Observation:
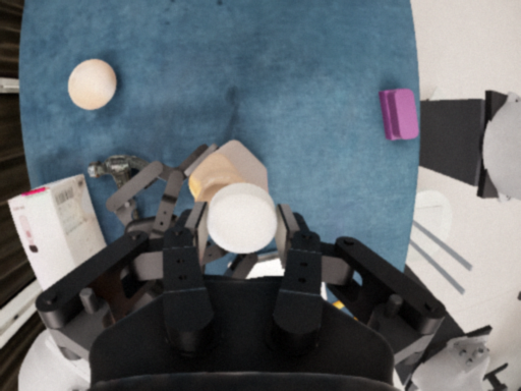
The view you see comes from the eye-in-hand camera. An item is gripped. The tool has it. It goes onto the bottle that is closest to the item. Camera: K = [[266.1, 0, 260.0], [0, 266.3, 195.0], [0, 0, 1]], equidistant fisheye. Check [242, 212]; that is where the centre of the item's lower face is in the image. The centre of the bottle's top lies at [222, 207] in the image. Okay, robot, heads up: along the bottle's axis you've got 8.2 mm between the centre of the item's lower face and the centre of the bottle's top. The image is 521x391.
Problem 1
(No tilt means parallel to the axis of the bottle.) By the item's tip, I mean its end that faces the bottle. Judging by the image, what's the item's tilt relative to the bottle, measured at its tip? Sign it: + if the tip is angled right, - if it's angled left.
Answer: -7°

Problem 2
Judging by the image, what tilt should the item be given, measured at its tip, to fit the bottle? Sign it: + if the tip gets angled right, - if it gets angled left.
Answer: 7°

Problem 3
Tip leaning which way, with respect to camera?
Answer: Toward the camera.

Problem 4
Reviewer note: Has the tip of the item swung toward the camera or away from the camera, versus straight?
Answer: The tip has swung 11° toward the camera.

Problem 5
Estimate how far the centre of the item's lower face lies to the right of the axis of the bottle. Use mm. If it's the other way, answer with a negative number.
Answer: +13.0

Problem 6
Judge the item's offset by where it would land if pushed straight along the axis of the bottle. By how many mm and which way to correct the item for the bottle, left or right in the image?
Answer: 13.0 mm left

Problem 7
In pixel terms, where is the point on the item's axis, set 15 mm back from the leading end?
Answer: [242, 226]

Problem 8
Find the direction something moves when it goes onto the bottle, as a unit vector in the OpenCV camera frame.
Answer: [0.00, -0.28, 0.96]

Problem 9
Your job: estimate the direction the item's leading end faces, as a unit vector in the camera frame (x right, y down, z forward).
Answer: [-0.04, -0.48, 0.88]

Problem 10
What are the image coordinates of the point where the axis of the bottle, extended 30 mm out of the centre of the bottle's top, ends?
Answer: [214, 225]

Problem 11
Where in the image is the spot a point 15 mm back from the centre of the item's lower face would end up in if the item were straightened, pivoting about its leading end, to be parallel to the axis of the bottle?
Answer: [240, 221]

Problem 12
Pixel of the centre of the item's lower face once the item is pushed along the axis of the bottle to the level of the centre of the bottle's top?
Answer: [243, 208]
